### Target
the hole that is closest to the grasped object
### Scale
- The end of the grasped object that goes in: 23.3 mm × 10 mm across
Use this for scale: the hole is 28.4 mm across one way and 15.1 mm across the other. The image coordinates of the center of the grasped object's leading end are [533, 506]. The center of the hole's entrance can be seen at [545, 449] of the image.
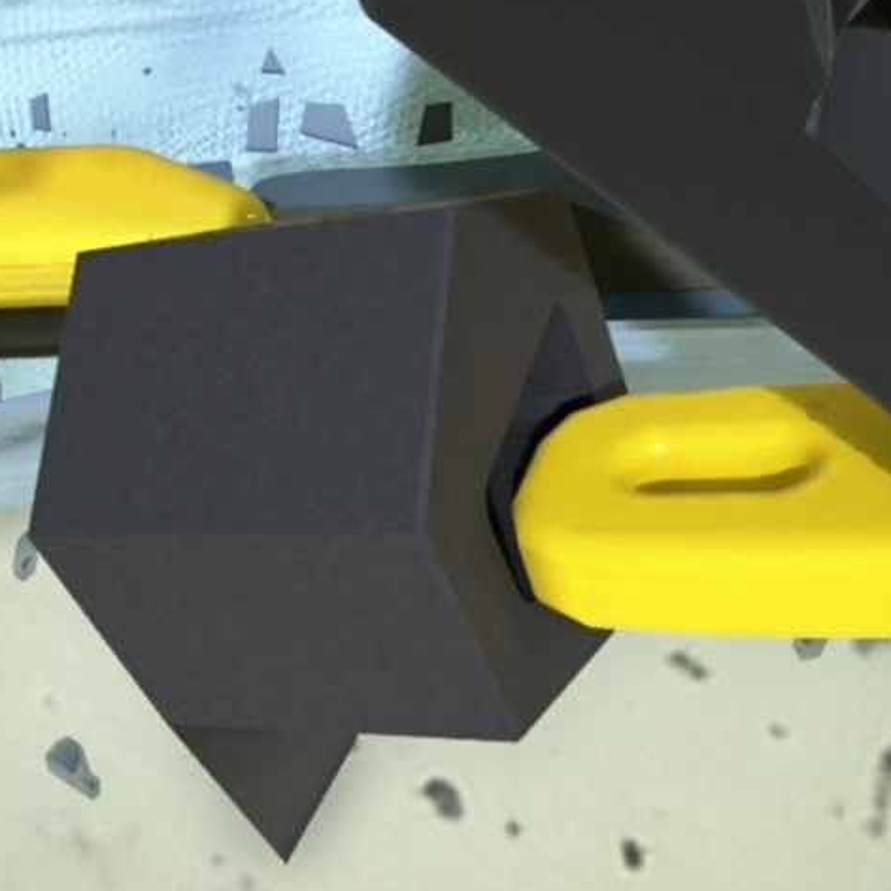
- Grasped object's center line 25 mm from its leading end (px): [815, 503]
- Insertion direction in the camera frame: [-0.91, 0.03, 0.41]
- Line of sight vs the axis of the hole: 69°
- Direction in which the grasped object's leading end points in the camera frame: [-0.91, 0.02, 0.41]
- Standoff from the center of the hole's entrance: 0.4 mm
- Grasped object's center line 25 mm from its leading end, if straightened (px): [815, 501]
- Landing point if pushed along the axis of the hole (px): [528, 506]
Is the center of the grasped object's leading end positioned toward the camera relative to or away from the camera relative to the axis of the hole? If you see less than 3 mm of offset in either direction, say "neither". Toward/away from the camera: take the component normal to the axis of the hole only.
Toward
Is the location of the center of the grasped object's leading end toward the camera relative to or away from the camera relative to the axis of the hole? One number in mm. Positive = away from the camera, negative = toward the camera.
-4.6
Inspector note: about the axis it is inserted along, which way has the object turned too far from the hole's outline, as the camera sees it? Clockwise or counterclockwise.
clockwise
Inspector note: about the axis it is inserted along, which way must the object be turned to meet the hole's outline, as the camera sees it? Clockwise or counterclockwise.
counterclockwise
